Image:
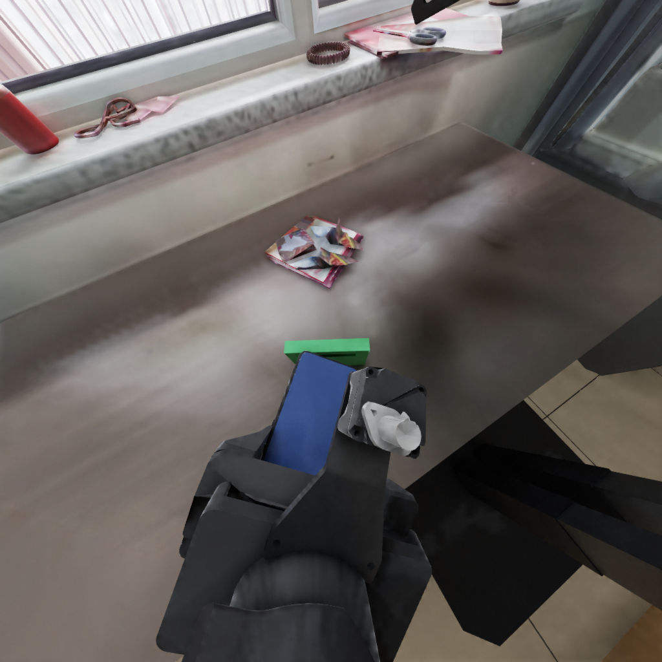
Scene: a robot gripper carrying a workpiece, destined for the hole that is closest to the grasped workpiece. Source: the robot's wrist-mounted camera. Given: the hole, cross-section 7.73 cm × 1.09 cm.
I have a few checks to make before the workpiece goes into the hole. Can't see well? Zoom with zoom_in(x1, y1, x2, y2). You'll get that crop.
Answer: zoom_in(220, 320, 440, 540)
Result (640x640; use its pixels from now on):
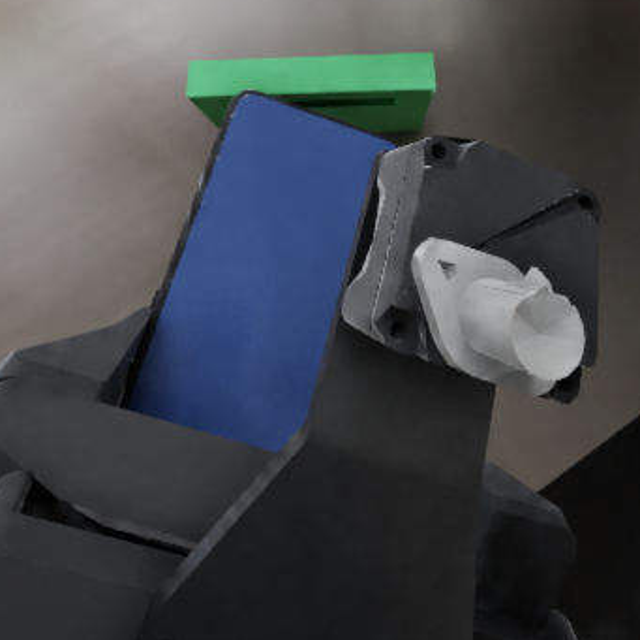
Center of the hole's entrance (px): (313, 104)
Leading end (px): (323, 115)
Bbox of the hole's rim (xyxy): [229, 98, 399, 109]
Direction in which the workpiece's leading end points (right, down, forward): [0.24, -0.81, 0.54]
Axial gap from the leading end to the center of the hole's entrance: 11.8 mm
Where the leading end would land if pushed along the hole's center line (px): (323, 88)
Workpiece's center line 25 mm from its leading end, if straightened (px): (324, 178)
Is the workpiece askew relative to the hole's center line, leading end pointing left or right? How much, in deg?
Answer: 14.6° right
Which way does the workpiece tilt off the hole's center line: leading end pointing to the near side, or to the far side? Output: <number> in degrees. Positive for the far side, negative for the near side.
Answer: 10.1
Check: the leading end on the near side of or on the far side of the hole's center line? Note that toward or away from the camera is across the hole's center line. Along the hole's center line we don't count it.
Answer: Near side
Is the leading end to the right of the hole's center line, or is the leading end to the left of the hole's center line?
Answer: Right
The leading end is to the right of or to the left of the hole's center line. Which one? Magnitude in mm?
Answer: 4.1 mm right
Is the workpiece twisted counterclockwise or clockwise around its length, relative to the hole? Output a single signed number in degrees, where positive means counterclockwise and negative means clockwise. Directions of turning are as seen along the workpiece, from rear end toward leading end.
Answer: -19.3
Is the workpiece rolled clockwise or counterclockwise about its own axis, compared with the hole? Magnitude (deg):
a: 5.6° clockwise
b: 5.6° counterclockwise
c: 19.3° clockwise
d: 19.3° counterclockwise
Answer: c
